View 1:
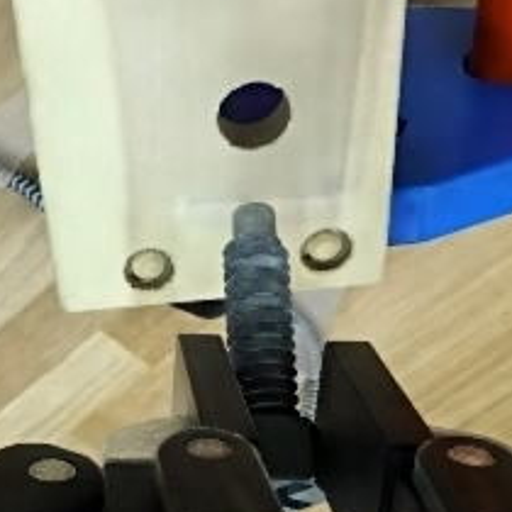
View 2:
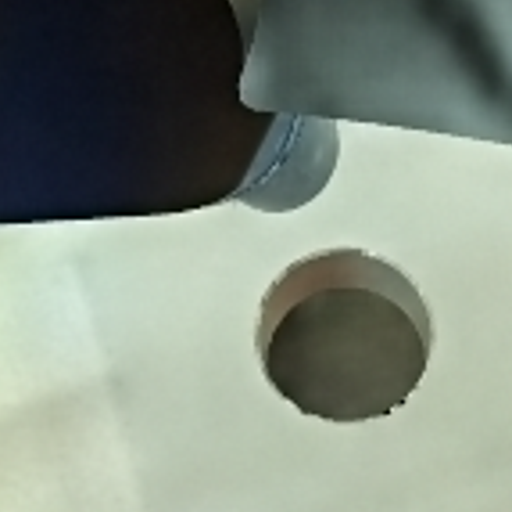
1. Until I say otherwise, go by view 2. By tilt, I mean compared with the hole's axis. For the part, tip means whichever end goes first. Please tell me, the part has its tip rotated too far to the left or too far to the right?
Too far to the right.
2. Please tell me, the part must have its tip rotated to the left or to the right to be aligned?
To the left.
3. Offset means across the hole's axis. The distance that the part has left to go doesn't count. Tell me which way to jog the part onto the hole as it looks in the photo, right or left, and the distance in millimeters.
Right, 3 millimeters
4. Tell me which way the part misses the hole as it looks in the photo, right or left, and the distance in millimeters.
Left, 3 millimeters
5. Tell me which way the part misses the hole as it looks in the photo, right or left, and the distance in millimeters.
Left, 3 millimeters
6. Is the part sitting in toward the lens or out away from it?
out
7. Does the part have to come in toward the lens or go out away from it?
in
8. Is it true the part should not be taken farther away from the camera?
Yes
